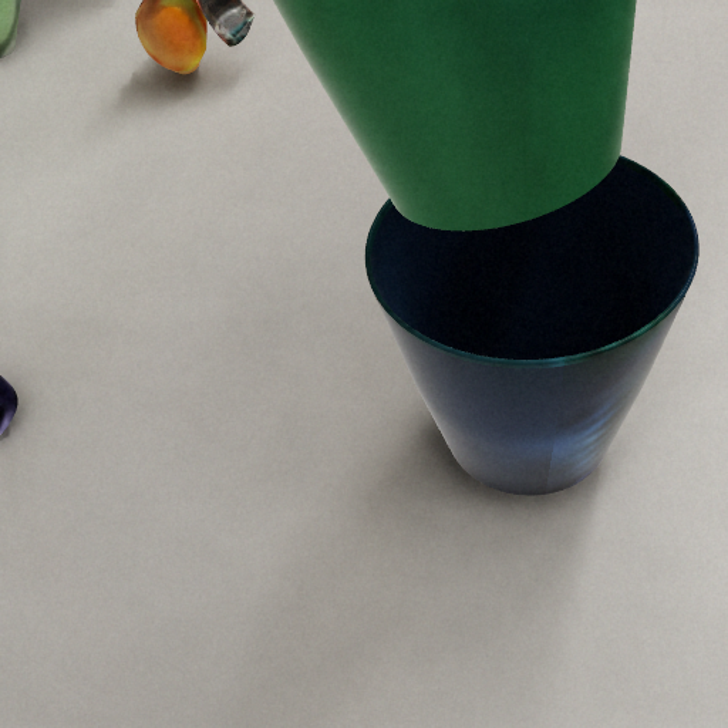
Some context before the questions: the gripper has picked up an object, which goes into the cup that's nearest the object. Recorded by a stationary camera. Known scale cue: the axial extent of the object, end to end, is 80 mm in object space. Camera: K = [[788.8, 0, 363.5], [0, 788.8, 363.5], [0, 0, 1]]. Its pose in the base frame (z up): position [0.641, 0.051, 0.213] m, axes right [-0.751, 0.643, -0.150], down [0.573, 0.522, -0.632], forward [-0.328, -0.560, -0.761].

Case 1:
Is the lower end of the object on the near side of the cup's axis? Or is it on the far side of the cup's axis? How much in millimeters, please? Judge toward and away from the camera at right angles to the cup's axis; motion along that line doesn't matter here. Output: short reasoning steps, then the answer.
Bottom at [501, 164], cup at [525, 237]
Gap along the axis ≈ 20.9 mm
Pushed straight in, it lands at [503, 234]
Its miss has a component of 3.9 px to the far side
Scale that way ≈ 2.76 px/mm
Offset = 3.9 / 2.76 = 1.4 mm
Answer: 1.4 mm to the far side

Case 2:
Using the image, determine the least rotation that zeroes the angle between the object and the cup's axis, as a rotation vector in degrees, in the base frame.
[-13, -1, 0]

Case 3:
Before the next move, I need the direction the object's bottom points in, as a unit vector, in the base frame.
[-0.01, 0.22, -0.97]

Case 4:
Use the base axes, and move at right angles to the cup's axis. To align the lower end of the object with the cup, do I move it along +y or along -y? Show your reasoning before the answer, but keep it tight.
Move right ≈ 5.4 mm, along [-0.68, 0.73, 0.00]
Move to the far side ≈ -1.4 mm, along [-0.73, -0.68, 0.00]
y: 5.4 × 0.73 + -1.4 × -0.68 = 4.9 mm
Answer: +y

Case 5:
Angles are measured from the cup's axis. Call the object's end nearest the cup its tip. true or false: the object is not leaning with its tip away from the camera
true

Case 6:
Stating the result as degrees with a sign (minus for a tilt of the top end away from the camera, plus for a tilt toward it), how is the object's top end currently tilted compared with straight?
-8°

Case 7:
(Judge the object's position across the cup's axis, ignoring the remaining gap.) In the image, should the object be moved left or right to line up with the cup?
Right

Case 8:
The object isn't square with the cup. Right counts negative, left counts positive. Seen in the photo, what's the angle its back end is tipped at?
10°

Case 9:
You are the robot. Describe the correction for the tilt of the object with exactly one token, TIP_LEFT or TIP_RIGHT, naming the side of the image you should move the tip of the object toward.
TIP_LEFT
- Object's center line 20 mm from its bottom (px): [483, 80]
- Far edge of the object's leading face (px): [505, 111]
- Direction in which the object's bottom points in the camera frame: [0.30, 0.72, 0.62]
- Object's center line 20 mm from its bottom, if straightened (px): [500, 84]
